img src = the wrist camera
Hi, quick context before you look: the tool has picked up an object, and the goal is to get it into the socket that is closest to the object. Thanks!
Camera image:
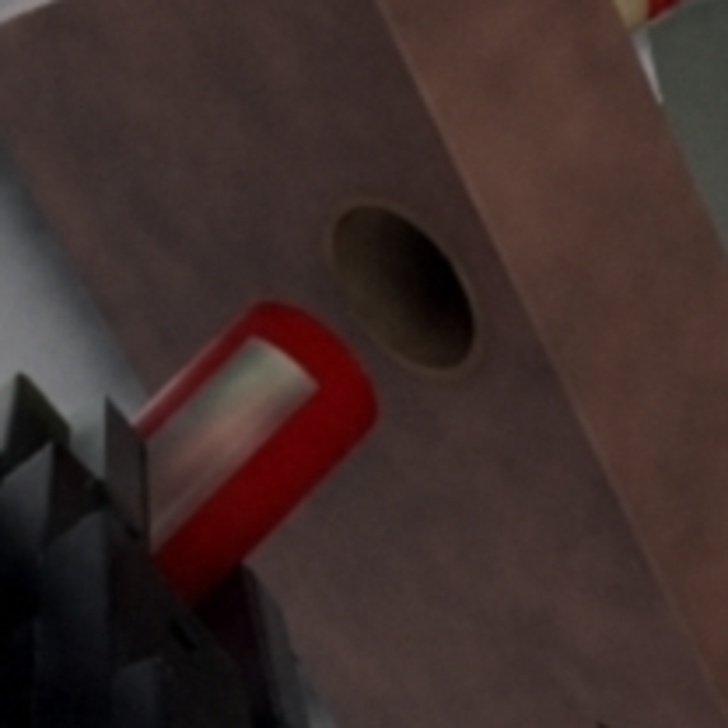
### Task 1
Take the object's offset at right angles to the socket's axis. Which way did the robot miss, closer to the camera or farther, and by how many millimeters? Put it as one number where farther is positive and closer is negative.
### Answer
+2.2 mm

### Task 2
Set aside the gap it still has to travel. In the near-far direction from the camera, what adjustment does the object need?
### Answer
Move it nearer the camera.

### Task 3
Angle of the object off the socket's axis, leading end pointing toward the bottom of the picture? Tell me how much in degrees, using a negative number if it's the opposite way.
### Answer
-6.3

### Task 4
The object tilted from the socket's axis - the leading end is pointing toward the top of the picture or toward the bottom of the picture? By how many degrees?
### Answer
6.3° up
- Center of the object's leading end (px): (311, 366)
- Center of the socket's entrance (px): (401, 288)
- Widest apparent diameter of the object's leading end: 173 px
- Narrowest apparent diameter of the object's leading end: 80 px
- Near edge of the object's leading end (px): (344, 341)
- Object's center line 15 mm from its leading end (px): (206, 471)
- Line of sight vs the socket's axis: 57.7°
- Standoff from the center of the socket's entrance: 11.6 mm
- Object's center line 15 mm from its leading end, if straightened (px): (196, 457)
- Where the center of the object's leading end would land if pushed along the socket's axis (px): (395, 300)
